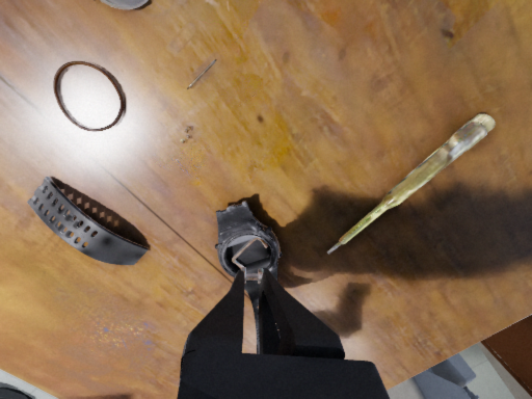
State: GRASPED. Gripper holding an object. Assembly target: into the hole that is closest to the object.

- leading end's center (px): (252, 273)
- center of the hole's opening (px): (248, 256)
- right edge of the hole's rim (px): (272, 256)
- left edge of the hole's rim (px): (224, 257)
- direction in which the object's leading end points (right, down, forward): [-0.03, -0.58, 0.81]
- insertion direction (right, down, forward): [-0.06, -0.38, 0.92]
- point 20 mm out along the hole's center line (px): (248, 273)
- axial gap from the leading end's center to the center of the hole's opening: 26.0 mm
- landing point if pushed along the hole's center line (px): (251, 251)
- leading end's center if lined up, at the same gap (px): (248, 279)
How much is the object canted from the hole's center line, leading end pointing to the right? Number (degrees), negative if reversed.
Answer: 1
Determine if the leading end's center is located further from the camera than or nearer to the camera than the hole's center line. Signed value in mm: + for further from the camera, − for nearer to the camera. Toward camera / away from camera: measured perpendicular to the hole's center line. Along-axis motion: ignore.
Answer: -4.9
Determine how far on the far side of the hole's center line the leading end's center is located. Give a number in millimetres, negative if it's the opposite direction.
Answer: -4.9
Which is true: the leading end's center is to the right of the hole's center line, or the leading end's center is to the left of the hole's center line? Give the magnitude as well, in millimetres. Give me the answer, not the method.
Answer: right, 2.4 mm
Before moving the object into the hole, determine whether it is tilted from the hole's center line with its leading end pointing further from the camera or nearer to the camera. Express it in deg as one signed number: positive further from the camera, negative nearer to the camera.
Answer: -14
